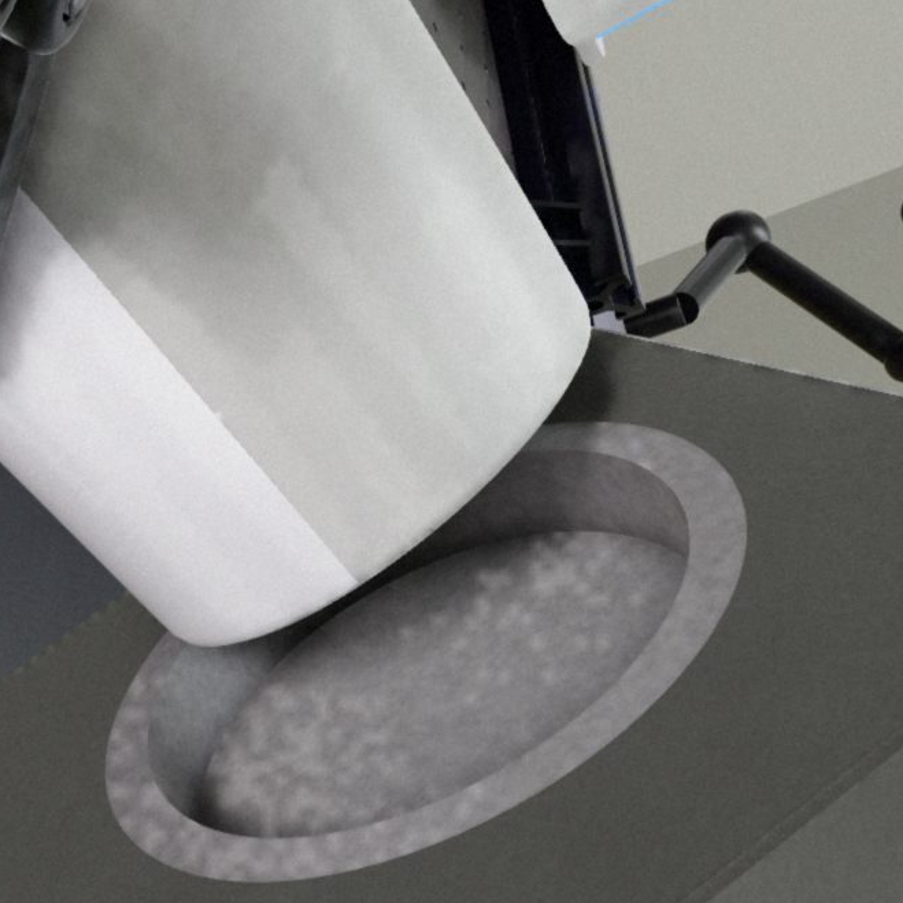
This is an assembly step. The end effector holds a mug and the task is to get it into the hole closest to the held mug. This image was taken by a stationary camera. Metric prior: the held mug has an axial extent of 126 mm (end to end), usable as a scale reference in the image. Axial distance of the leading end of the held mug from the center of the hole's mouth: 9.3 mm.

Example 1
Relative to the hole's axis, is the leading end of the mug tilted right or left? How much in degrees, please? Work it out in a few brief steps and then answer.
Leading end at (373, 472)
50 mm back along its center line: (142, 183)
If it were straight, that would be at (202, 148)
The difference has a component of 69.7 px left
At about 7.98 px/mm, that's 69.7 / 7.98 = 8.7 mm
Its rear end leans asin(8.7 / 50) = 10° that way, so its leading end points right
So: right, 10°
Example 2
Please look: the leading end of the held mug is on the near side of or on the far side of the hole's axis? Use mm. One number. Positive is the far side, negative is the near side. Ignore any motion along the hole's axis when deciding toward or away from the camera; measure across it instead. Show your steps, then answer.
Leading end at (373, 472), hole at (399, 623)
Gap along the axis ≈ 9.3 mm
Pushed straight in, it lands at (400, 524)
Its miss has a component of 87.0 px to the far side
Scale that way ≈ 3.59 px/mm
Offset = 87.0 / 3.59 = 24.2 mm
So: 24.2
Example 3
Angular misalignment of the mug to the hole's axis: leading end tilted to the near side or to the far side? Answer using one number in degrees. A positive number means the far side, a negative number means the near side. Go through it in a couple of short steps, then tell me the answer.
If it were straight, the mug would be seen about 65° from end-on
It's seen about 72° from end-on
Its rear end leans 72 - 65 = 7° to the far side, so its leading end points to the near side
So: -7
